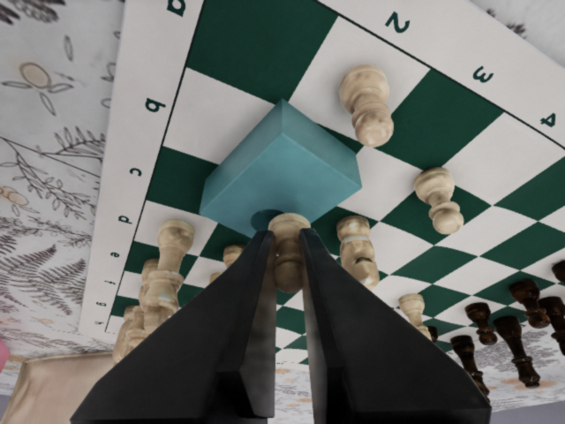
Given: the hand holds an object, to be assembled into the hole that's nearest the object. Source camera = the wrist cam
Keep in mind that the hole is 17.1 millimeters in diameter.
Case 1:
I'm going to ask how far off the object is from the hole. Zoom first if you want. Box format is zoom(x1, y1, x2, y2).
zoom(200, 120, 390, 310)
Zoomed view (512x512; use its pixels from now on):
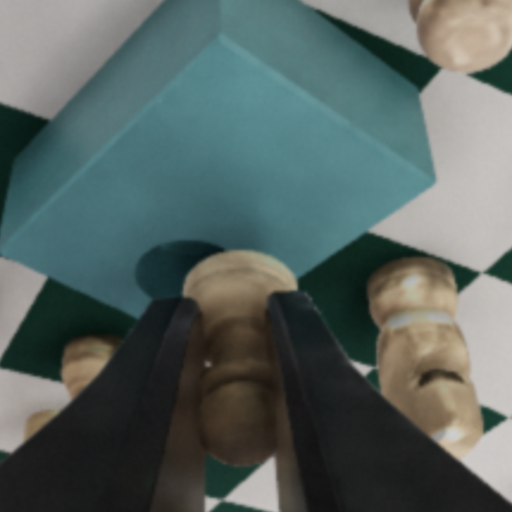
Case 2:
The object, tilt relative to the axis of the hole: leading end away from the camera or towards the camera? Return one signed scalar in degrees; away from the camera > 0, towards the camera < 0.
+8.9
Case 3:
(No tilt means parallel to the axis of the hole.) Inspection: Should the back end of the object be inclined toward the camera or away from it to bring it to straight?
The back end should be inclined 8.9° away from the camera.
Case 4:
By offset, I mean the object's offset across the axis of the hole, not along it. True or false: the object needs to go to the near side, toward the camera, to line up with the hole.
False
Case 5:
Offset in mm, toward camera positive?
9.8 mm
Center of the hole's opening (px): (188, 275)
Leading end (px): (240, 291)
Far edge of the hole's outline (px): (189, 307)
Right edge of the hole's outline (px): (243, 275)
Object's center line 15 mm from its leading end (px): (241, 371)
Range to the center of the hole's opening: 15.0 cm
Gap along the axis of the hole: 10.6 mm
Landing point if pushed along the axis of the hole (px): (239, 235)
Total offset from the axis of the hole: 12.5 mm
